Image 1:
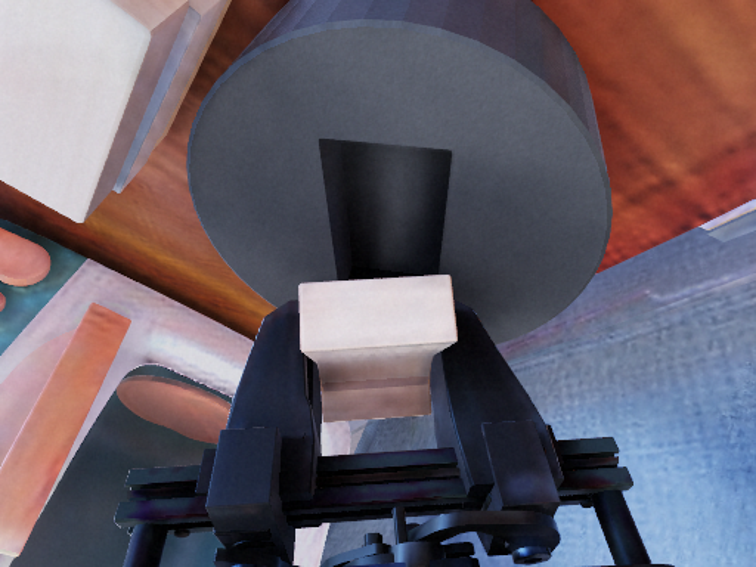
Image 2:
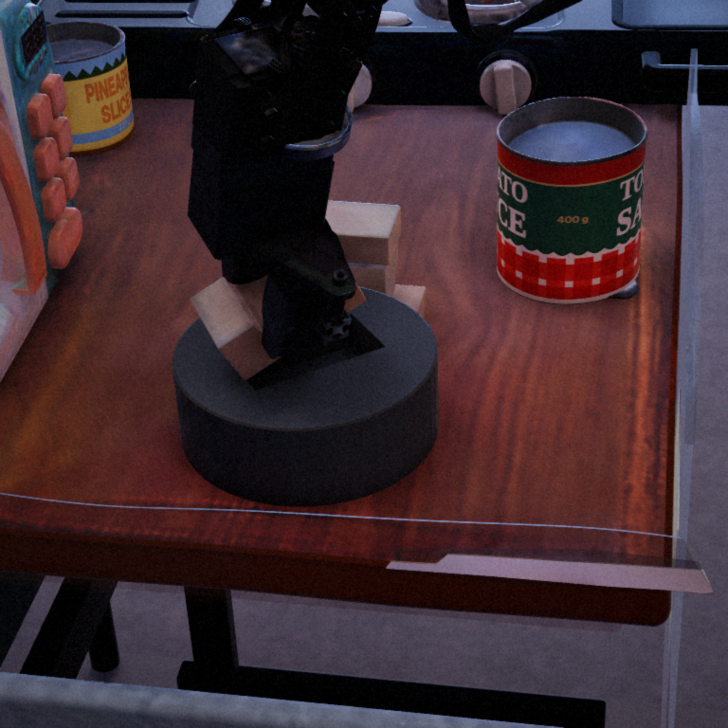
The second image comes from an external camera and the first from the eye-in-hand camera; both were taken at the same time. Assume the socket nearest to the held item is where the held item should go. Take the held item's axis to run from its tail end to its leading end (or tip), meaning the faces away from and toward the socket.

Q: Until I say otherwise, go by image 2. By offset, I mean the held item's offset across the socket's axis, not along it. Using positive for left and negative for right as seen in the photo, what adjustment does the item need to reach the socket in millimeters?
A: -4.8 mm
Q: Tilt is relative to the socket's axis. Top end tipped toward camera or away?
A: toward
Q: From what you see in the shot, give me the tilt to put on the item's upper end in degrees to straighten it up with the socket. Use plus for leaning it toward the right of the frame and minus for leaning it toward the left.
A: 18°
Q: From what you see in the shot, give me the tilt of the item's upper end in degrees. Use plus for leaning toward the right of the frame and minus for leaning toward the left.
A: -18°
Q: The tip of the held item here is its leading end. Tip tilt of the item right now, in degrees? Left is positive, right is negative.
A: -18°
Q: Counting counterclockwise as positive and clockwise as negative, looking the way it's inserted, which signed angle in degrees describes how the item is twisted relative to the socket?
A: -5°
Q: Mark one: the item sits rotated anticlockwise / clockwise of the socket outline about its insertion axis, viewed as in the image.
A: clockwise
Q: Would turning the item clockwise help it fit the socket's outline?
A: No.
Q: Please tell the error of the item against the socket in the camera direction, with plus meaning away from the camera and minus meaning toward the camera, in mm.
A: -2.2 mm
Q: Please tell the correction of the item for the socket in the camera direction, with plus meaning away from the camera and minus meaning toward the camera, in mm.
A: +2.2 mm
